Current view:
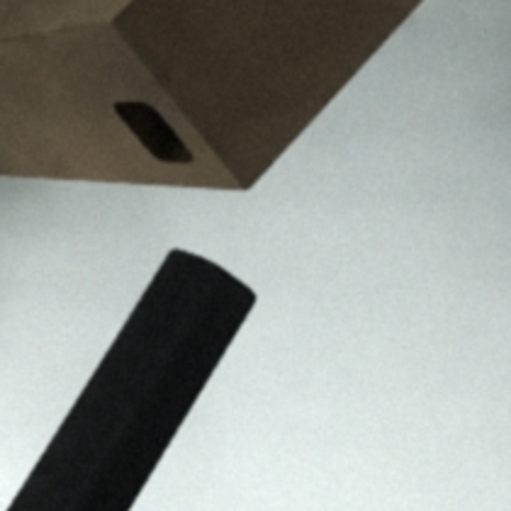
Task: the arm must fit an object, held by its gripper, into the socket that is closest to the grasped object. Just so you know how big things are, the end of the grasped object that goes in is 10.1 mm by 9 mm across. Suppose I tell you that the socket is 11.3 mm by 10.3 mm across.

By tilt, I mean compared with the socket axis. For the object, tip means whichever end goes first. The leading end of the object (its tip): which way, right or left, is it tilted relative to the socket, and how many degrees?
Left, 11°
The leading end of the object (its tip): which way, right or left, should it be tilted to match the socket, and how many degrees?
Right, 11°
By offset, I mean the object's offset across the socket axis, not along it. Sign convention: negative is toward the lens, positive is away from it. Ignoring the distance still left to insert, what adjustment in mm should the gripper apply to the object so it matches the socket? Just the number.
10.9
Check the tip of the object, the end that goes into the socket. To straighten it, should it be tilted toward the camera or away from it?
Away from it
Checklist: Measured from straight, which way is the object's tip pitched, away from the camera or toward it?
The tip is pitched 10° toward the camera.
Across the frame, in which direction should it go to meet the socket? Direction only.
left
